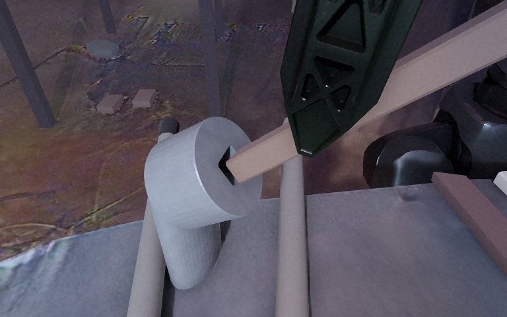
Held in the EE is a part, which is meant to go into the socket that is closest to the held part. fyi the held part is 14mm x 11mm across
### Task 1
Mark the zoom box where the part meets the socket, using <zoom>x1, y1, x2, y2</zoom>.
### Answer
<zoom>200, 130, 310, 240</zoom>
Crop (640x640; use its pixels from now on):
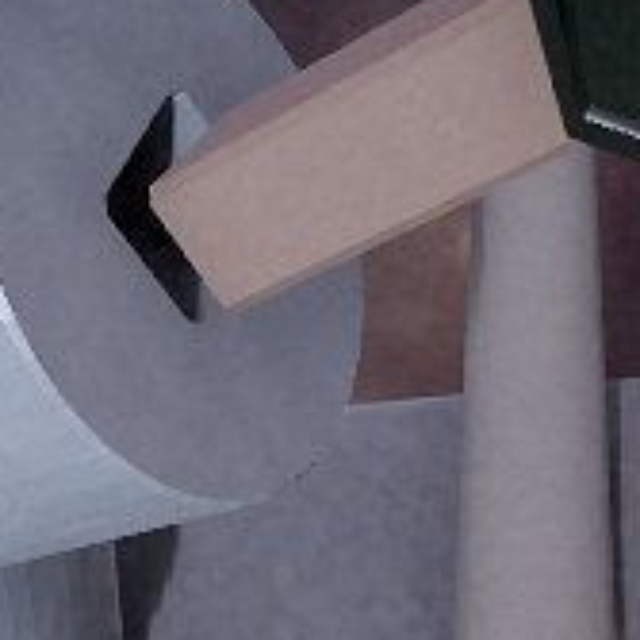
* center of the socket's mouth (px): (186, 203)
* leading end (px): (230, 210)
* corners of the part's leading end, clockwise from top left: (142, 194), (230, 108), (311, 225), (231, 319)
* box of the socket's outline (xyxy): [98, 80, 265, 333]
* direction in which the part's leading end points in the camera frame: [-0.72, 0.37, 0.59]
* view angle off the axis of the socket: 53°
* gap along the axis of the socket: 3 mm
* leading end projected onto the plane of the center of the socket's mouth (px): (201, 221)
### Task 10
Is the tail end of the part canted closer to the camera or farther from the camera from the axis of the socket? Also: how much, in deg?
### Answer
closer, 3°
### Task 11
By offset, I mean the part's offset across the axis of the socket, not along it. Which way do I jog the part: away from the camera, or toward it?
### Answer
toward
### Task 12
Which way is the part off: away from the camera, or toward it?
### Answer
away
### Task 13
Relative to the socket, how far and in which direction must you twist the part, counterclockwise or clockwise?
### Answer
Twist it 11° counterclockwise.
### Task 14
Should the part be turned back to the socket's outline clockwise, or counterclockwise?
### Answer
counterclockwise
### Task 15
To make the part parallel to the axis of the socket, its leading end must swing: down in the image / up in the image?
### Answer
up
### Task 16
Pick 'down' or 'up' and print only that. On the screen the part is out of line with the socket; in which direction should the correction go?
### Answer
up
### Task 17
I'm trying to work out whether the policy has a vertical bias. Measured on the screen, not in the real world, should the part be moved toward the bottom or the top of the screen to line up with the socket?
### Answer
Top
